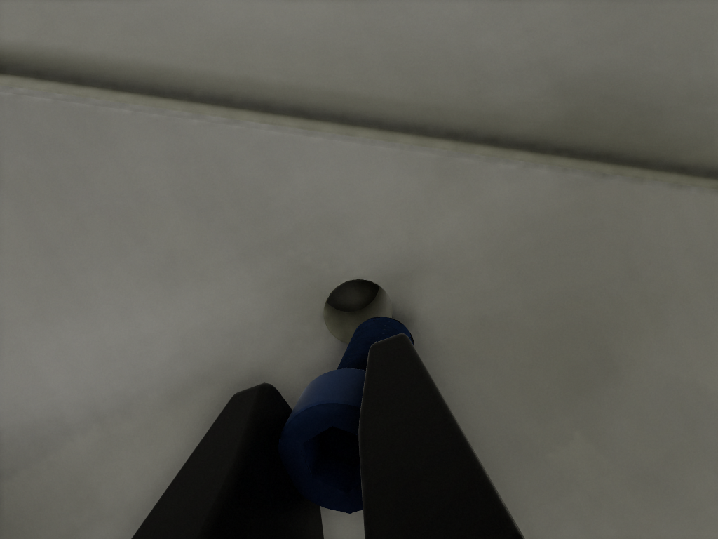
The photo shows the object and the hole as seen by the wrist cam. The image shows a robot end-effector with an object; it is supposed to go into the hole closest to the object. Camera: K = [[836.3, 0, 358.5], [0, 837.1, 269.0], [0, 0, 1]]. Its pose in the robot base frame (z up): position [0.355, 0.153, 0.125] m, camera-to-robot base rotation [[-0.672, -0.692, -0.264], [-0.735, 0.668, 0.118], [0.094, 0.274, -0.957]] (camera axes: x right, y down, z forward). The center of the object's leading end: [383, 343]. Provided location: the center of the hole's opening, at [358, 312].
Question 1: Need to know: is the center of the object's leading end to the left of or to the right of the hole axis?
right
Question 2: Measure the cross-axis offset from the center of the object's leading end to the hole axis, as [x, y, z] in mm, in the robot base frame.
[4.4, 0.0, 0.0]
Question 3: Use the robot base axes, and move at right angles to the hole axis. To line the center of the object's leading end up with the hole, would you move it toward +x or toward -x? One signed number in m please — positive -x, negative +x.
-0.0044
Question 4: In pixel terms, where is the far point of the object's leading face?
[392, 371]
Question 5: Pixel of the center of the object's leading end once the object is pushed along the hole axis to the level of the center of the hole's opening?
[380, 334]
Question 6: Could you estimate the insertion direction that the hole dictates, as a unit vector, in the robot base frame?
[0.00, 0.00, -1.00]
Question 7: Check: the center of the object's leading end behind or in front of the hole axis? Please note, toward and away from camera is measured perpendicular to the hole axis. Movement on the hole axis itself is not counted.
behind
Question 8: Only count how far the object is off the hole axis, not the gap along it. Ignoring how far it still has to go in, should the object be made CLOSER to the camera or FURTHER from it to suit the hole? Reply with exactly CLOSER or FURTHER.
CLOSER
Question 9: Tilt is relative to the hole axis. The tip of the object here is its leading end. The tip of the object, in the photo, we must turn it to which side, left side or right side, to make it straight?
left
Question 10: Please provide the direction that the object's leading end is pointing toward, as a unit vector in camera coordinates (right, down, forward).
[0.18, -0.33, 0.93]
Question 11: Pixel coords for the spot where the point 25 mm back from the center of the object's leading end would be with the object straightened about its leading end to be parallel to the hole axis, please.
[413, 431]
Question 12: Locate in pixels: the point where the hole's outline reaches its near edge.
[348, 281]
